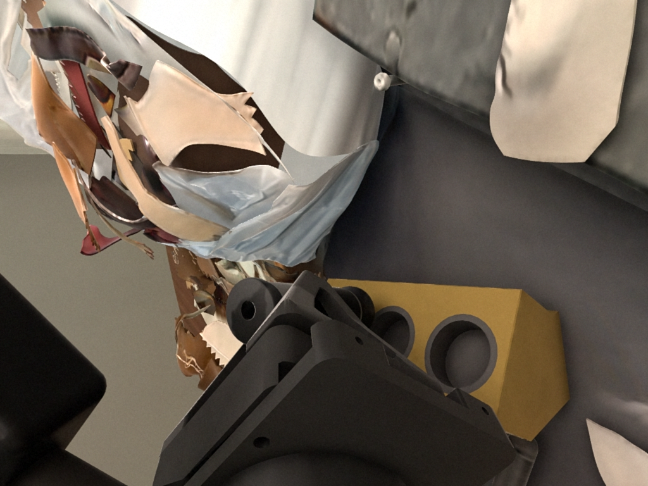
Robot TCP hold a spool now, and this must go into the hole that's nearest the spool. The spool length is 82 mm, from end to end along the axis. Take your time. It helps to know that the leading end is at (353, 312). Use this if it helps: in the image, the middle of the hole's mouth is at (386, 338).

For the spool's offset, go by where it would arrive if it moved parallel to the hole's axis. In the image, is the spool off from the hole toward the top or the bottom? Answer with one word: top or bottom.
top
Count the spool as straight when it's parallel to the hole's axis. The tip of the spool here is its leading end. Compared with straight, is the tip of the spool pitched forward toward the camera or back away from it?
The tip is pitched back away from the camera.
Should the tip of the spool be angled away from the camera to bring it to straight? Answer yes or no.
no
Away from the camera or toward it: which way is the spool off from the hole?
away
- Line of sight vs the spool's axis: 32 degrees
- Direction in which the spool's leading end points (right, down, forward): [0.58, 0.14, 0.80]
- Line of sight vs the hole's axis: 43 degrees
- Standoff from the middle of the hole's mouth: 16.1 mm
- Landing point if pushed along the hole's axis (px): (372, 322)
